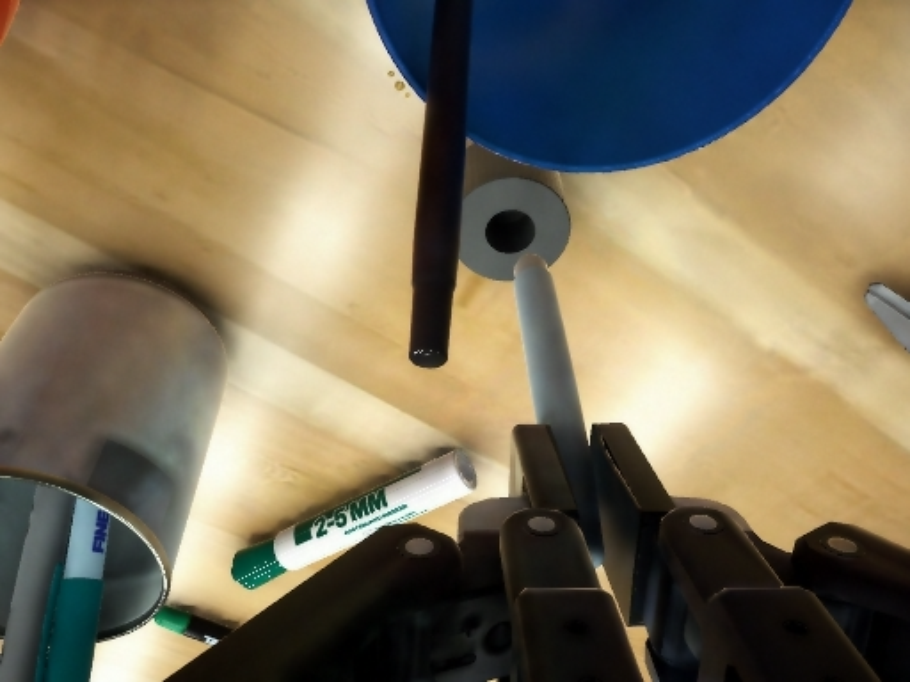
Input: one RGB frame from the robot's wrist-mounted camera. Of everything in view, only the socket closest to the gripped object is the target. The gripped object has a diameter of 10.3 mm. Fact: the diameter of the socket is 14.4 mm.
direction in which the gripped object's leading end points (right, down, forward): [-0.03, -0.61, 0.79]
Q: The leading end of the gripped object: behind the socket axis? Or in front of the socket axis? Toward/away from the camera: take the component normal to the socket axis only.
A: in front
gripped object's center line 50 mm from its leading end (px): [550, 372]
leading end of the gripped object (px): [527, 253]
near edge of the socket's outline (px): [507, 210]
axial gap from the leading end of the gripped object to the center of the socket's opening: 16 mm
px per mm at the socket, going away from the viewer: 3.0
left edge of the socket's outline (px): [485, 235]
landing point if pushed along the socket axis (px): [523, 223]
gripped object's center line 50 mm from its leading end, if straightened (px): [546, 373]
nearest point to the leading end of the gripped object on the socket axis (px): [514, 261]
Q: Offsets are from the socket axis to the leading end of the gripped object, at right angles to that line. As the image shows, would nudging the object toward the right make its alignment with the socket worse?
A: Yes
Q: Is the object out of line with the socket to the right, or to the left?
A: right
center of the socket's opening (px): [510, 232]
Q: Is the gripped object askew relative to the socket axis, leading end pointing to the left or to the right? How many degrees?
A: left, 1°
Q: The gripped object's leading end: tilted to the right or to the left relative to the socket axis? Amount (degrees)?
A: left, 1°
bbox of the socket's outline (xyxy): [485, 209, 535, 253]
